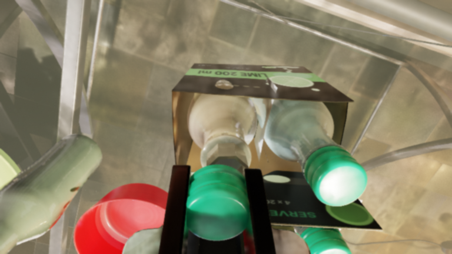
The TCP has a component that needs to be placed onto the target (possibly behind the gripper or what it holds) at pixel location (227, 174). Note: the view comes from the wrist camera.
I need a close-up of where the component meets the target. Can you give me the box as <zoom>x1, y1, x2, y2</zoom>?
<zoom>150, 130, 270, 250</zoom>
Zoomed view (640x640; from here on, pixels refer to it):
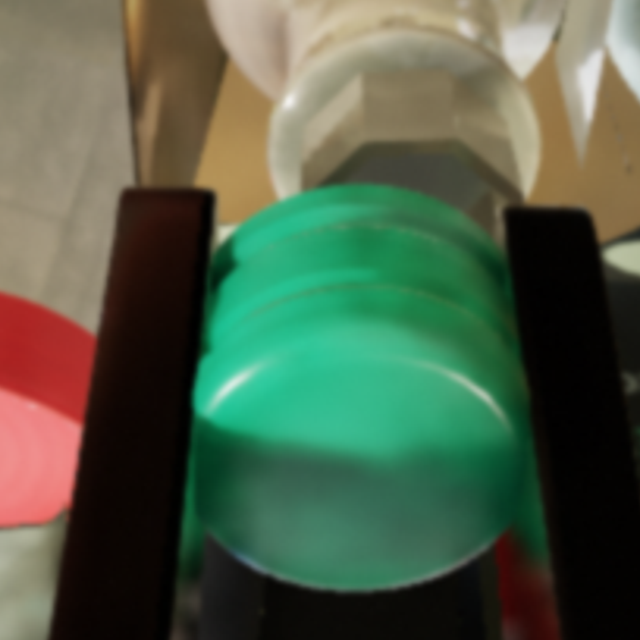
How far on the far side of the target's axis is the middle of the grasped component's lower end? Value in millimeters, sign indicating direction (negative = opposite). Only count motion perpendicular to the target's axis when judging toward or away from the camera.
0.0
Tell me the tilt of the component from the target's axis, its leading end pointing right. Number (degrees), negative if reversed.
0.6
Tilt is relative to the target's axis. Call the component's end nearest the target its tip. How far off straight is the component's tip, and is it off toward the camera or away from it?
4.8°, toward the camera
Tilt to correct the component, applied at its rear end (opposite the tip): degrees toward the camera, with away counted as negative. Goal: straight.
4.8°
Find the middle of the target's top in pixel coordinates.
[412, 238]
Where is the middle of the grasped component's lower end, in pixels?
[357, 313]
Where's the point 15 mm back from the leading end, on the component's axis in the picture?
[359, 458]
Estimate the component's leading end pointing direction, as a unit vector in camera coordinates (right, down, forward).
[-0.04, -0.46, 0.89]
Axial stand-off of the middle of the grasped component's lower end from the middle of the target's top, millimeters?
10.2 mm
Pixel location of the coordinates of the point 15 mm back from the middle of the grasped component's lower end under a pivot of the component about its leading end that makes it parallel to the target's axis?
[361, 444]
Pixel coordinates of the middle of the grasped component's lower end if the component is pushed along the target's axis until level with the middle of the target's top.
[356, 242]
